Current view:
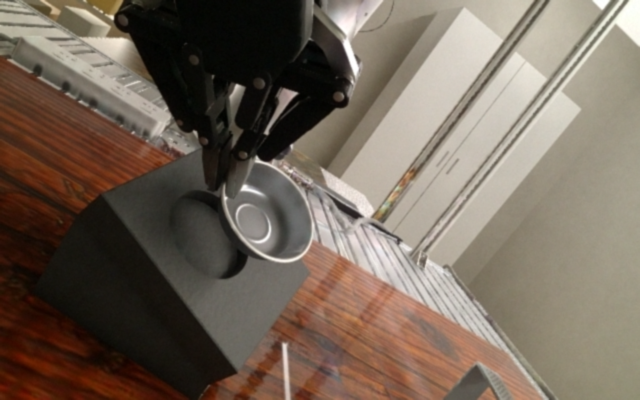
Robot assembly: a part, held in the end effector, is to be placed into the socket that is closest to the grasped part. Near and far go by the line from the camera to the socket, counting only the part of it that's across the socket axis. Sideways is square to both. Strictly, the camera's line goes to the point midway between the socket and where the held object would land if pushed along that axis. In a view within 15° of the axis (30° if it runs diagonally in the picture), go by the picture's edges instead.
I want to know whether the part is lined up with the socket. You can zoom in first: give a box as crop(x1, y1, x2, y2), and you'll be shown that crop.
crop(120, 160, 300, 340)
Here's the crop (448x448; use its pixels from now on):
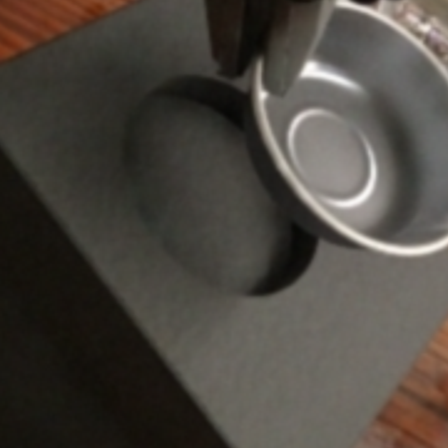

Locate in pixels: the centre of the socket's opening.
(228, 181)

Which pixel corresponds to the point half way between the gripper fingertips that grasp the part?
(263, 62)

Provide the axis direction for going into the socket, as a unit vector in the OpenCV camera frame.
[-0.75, 0.45, 0.49]

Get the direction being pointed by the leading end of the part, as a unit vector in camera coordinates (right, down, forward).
[-0.68, 0.45, 0.58]

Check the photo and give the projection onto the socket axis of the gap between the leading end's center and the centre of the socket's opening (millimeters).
28 mm

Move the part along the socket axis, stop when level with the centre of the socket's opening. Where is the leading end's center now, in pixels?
(263, 195)

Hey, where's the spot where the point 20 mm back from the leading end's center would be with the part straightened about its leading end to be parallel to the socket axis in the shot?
(378, 122)

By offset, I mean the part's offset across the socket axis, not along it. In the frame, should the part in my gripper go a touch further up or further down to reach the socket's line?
up

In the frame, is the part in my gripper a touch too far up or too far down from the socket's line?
down

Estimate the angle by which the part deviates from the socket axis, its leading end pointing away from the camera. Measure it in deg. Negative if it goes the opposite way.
6

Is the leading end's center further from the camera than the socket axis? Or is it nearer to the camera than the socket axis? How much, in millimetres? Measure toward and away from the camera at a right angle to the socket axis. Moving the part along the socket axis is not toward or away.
further, 9 mm

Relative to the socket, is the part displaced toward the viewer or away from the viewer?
Away from the viewer

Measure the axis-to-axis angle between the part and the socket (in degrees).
7°
